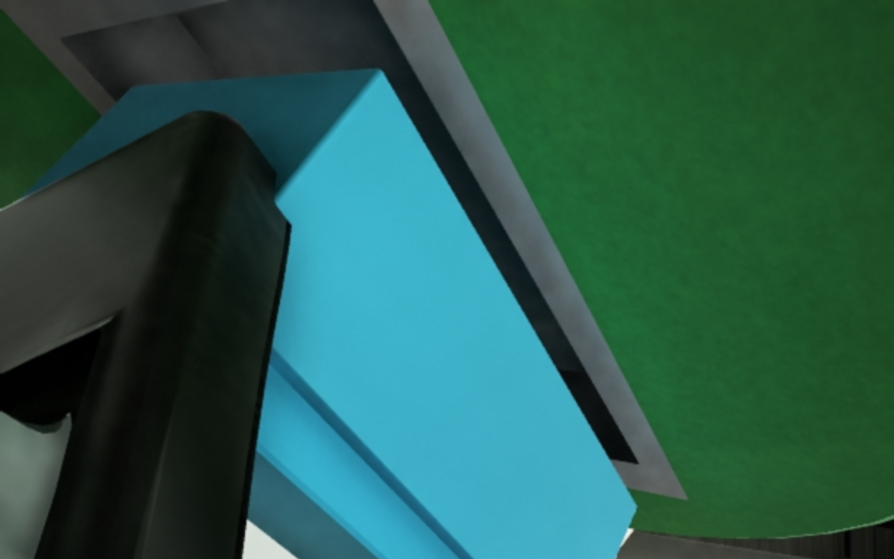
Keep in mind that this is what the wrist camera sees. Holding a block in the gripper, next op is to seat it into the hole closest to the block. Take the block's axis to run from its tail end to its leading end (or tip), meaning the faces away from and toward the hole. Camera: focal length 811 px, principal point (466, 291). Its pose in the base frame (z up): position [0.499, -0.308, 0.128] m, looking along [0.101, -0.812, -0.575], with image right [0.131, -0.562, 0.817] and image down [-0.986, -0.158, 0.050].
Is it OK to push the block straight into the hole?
Not yet. Swing the block's tail end 4.5° right and 2.2° toward the camera, pivoting on its leading end. Move the block 4.7 mm left. Then guide it straight in.
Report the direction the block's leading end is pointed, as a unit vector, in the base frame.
[0.86, -0.51, 0.08]
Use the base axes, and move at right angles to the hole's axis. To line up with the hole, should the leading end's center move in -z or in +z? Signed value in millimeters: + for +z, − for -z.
-4.4
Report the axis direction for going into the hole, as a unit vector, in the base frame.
[0.87, -0.49, 0.00]
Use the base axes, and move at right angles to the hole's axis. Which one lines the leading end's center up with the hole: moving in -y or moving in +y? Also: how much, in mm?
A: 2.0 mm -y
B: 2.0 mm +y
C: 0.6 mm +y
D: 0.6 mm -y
B
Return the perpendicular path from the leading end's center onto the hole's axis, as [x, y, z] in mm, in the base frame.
[1.1, 2.0, -4.4]
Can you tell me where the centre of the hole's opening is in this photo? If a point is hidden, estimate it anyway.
(390, 281)
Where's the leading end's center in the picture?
(417, 323)
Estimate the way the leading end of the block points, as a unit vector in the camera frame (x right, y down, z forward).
[0.47, -0.76, 0.45]
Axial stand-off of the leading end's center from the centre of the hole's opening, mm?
3.6 mm
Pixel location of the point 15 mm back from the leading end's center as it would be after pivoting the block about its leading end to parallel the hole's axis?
(352, 448)
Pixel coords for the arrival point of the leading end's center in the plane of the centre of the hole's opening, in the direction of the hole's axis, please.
(431, 296)
